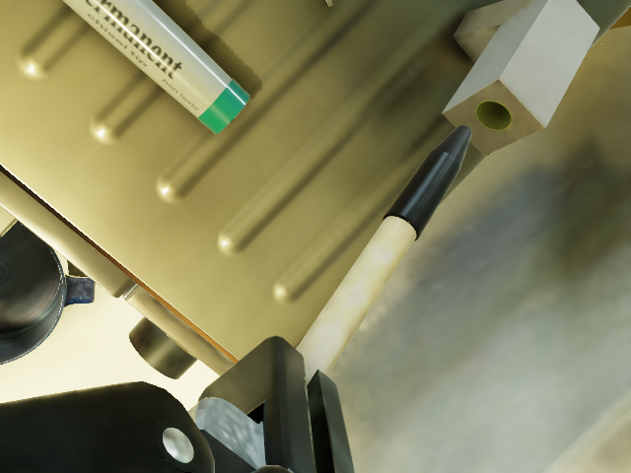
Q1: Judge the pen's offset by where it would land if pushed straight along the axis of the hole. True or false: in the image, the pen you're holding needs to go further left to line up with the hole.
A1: False
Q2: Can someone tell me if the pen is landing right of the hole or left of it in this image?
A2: It's landing left of it.
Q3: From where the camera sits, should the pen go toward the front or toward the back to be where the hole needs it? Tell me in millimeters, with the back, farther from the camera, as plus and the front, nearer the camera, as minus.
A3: +7.2 mm
